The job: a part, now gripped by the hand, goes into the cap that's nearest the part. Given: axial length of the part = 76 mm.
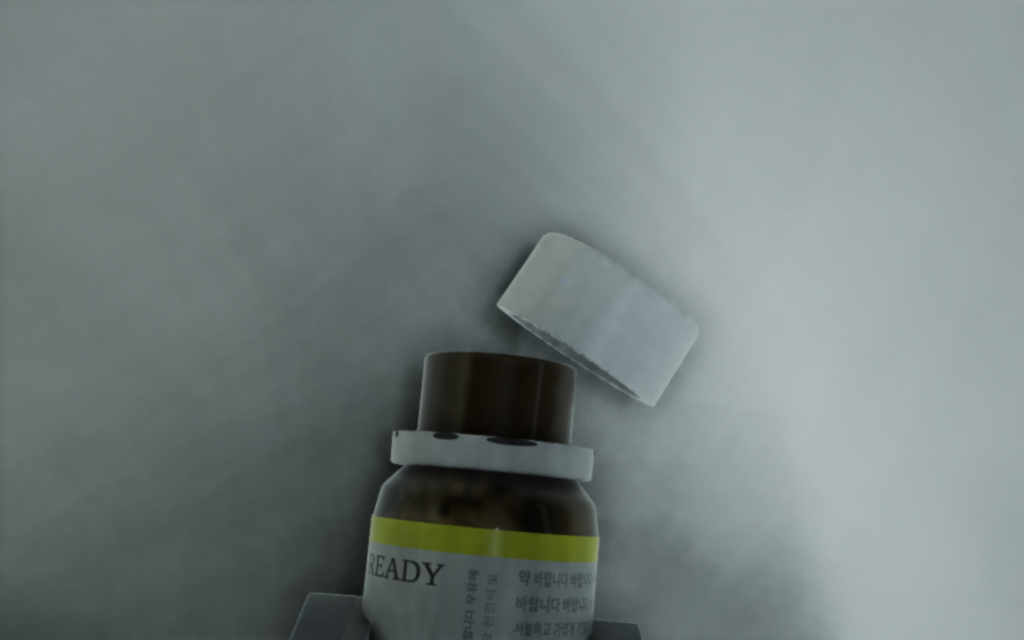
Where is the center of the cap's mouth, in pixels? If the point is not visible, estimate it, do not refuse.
(574, 355)
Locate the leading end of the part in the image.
(501, 362)
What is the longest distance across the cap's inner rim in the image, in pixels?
155
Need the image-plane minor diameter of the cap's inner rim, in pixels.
8
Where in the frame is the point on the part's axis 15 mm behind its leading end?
(487, 502)
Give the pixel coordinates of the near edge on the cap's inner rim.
(578, 353)
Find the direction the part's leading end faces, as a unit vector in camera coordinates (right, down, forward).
[0.09, -0.98, 0.15]
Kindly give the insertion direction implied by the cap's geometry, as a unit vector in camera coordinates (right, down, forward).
[0.55, -0.83, 0.05]
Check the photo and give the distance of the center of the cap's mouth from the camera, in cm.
13.7 cm
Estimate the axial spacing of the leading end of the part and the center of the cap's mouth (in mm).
5
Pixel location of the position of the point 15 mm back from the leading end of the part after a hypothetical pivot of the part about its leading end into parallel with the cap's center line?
(424, 479)
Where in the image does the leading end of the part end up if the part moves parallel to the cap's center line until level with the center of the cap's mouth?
(528, 320)
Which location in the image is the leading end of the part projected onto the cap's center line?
(548, 394)
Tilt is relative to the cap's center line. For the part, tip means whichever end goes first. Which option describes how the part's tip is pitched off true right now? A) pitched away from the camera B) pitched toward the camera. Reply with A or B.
A
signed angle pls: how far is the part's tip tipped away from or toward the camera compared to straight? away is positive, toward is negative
+6°
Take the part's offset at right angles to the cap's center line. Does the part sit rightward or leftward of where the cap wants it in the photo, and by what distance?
Leftward, 6 mm
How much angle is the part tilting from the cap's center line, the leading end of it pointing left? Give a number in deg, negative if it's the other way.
+28
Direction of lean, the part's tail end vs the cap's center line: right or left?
Right
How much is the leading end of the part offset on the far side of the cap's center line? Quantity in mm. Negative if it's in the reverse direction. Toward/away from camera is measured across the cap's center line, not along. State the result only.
-10
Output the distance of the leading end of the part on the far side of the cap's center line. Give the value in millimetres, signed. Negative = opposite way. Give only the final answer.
-10
